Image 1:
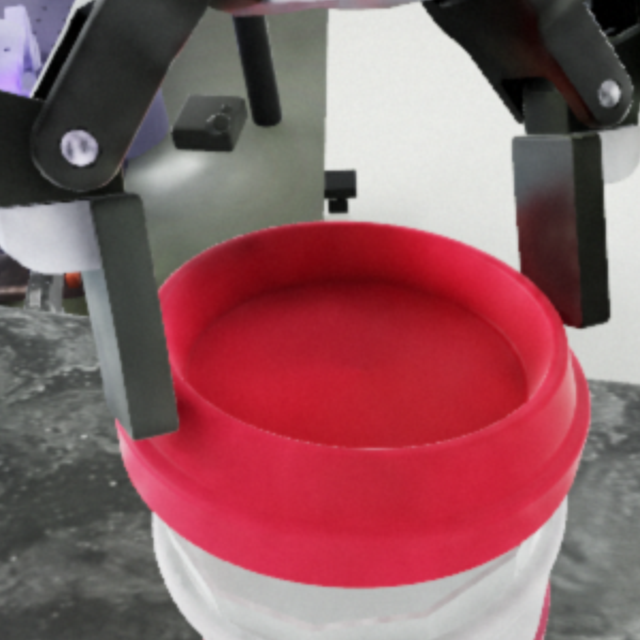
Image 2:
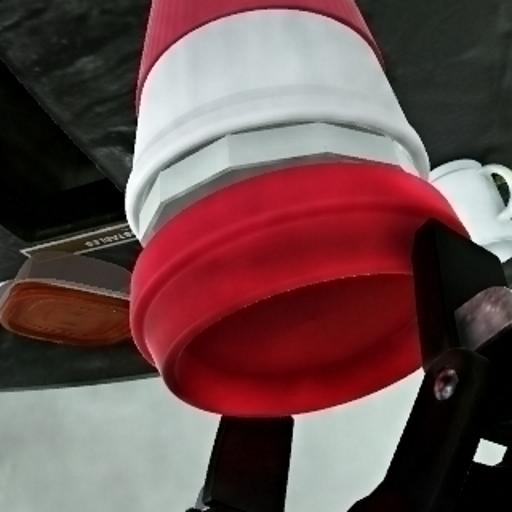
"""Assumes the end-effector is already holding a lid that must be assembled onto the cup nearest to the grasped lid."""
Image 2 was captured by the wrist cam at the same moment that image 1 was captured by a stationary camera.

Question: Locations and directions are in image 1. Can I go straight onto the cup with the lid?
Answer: Not yet. Swing the lid's back end 9° left and 8° toward the camera, pivoting on its leading end. Then guide it straight on.
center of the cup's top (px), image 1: (358, 457)
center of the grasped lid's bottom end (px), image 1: (357, 414)
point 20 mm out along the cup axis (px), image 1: (348, 394)
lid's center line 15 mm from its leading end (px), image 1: (361, 354)
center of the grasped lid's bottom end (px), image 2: (301, 285)
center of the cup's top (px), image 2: (287, 239)
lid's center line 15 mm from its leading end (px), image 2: (315, 333)
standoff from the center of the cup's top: 14.5 mm
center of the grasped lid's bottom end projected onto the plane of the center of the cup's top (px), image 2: (292, 238)
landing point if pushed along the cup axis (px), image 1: (364, 459)
